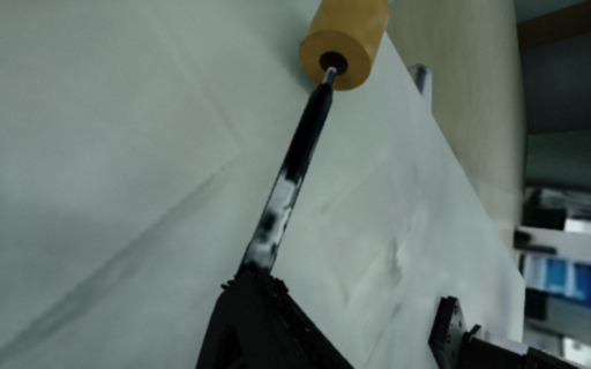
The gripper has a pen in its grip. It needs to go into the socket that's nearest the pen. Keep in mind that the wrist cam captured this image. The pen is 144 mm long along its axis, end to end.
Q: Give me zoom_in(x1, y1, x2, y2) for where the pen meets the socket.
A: zoom_in(270, 30, 390, 150)
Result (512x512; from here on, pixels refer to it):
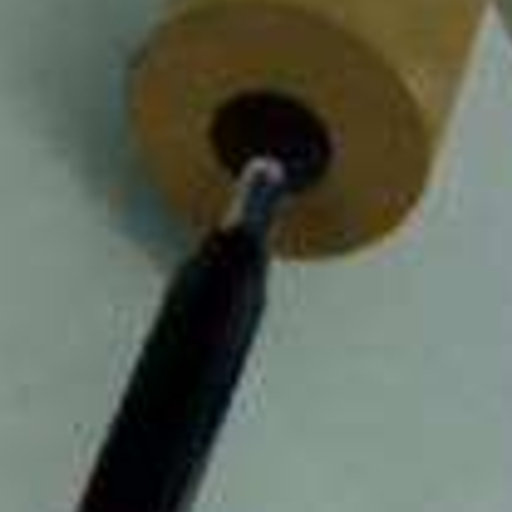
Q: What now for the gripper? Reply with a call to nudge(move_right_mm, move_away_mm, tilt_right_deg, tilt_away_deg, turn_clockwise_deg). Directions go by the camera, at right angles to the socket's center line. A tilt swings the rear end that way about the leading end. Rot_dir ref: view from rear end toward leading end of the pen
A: nudge(-0.6, 1.7, -1, 1, 0)
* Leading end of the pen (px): [264, 175]
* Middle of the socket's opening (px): [270, 145]
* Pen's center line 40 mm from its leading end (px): [145, 481]
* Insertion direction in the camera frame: [0.35, -0.89, 0.31]
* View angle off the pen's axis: 46.2 degrees
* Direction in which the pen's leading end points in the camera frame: [0.33, -0.89, 0.32]
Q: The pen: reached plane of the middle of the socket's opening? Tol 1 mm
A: No
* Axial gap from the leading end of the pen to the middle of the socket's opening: 5.7 mm
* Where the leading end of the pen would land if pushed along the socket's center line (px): [280, 136]
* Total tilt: 1.1 degrees
